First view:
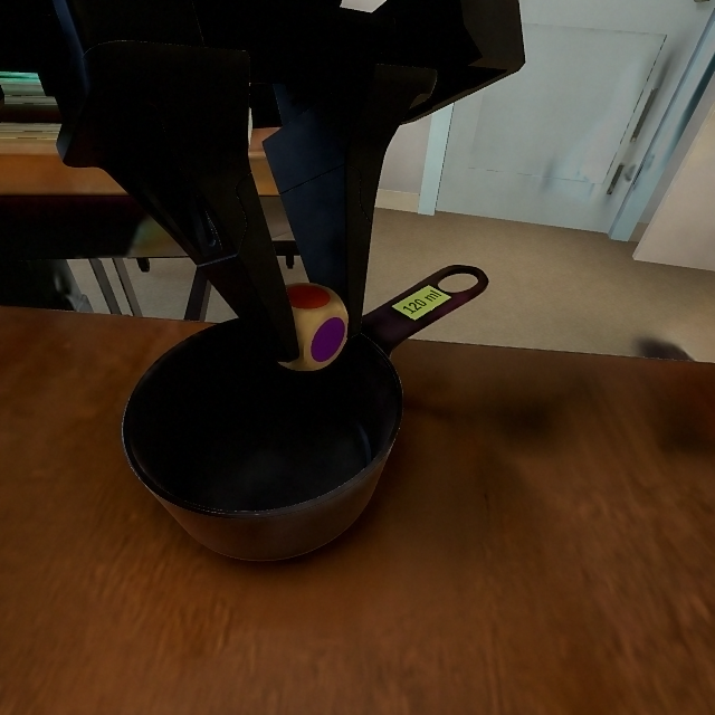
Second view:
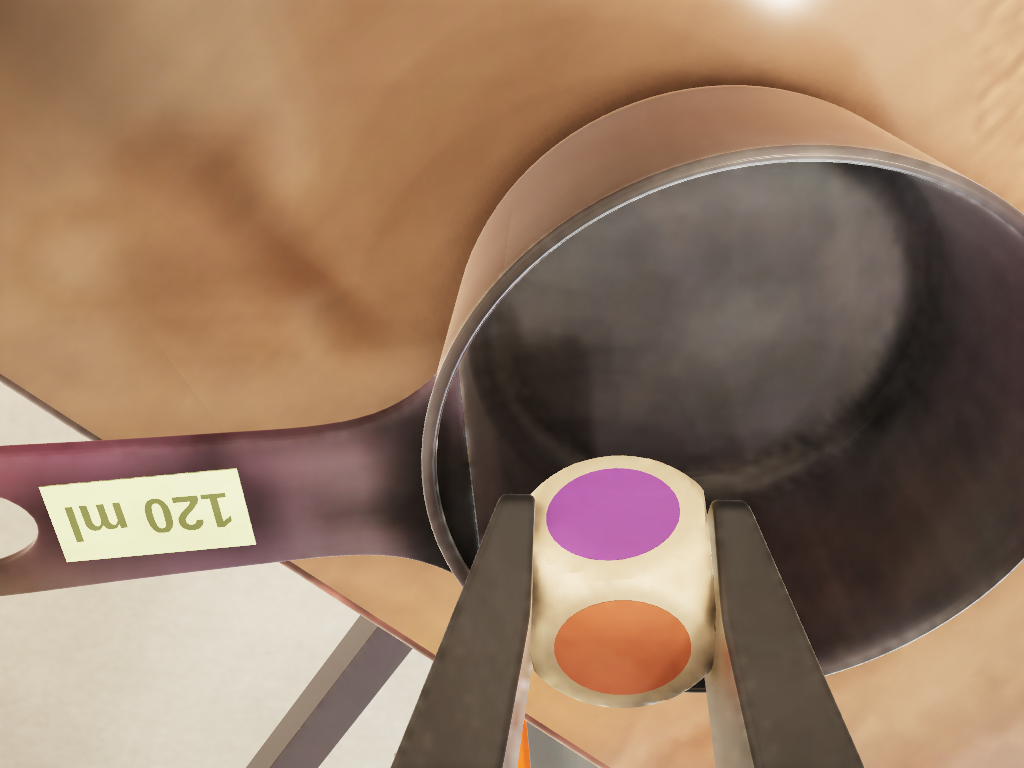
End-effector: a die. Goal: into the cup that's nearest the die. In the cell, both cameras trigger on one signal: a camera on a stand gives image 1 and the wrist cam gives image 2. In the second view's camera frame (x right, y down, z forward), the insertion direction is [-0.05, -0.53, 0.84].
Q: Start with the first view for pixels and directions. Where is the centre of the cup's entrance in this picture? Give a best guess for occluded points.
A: (269, 391)
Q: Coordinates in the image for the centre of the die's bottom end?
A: (304, 353)
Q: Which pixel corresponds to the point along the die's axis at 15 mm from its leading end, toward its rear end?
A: (305, 314)
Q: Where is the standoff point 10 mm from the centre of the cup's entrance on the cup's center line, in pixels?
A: (266, 368)
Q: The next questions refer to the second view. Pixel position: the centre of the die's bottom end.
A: (617, 518)
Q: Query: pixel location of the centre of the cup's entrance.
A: (761, 463)
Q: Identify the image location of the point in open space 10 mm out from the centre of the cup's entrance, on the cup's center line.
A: (782, 514)
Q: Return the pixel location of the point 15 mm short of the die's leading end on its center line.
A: (621, 607)
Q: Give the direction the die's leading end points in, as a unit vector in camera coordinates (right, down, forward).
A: [0.05, -0.58, 0.82]
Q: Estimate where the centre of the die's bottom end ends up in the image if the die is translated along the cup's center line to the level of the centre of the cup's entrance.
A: (615, 509)
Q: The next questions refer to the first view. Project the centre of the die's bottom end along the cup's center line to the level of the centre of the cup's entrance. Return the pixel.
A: (304, 357)
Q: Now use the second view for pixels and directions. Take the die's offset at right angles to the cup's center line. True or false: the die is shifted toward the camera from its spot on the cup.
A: False
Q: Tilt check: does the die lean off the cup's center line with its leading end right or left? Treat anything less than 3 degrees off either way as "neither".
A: right
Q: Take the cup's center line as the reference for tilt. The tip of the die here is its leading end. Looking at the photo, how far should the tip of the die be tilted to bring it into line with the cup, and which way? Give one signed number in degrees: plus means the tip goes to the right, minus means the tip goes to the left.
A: -6°
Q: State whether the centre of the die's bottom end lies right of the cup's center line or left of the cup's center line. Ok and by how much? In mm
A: 18.9 mm left
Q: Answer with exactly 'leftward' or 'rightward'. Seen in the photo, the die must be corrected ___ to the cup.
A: rightward
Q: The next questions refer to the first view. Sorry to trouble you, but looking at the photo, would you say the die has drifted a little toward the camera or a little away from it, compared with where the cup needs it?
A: away
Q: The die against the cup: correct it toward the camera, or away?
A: toward the camera
